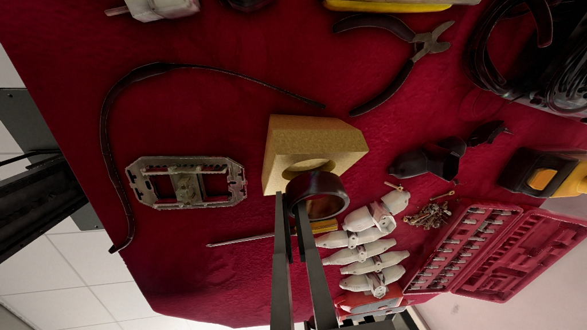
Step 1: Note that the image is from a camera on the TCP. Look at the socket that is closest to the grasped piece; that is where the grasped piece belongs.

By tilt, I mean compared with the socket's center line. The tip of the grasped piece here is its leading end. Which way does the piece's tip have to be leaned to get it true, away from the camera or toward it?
Toward
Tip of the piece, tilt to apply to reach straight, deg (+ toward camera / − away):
16.8°
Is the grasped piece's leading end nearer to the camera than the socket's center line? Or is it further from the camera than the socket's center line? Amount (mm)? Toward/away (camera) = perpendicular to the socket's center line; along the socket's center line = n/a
Hard to tell from this view: probably between 8.0 mm nearer and 2.0 mm further. A closer look or another angle would help.
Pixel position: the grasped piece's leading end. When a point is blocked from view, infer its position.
(313, 188)
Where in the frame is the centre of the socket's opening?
(308, 171)
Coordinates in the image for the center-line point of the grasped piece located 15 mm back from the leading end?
(317, 205)
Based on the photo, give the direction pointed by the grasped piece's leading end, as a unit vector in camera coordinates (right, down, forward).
[-0.12, -0.74, 0.66]
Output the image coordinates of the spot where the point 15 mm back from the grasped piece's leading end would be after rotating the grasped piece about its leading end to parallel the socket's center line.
(318, 207)
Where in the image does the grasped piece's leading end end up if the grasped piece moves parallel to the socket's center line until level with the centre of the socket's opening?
(309, 168)
